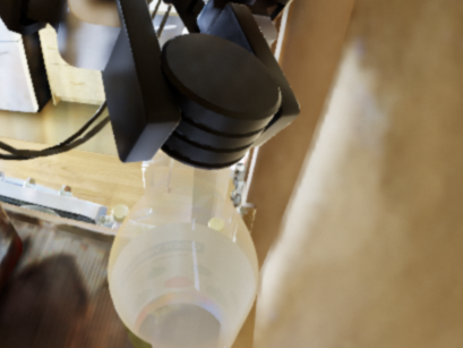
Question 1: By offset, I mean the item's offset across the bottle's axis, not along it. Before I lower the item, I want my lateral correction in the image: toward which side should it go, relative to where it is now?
The left.
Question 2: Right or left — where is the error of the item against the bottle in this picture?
Right
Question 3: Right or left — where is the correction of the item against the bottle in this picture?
Left
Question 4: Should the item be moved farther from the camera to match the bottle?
No
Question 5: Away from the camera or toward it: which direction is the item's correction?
Toward the camera.
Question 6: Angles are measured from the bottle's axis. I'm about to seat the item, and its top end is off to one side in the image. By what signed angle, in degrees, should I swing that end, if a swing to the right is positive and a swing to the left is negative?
-18°
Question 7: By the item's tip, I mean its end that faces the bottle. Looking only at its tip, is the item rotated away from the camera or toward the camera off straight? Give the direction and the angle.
Away from the camera, 5°
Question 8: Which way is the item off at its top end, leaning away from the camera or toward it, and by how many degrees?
Toward the camera, 5°
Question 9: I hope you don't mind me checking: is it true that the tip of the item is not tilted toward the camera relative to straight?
Yes
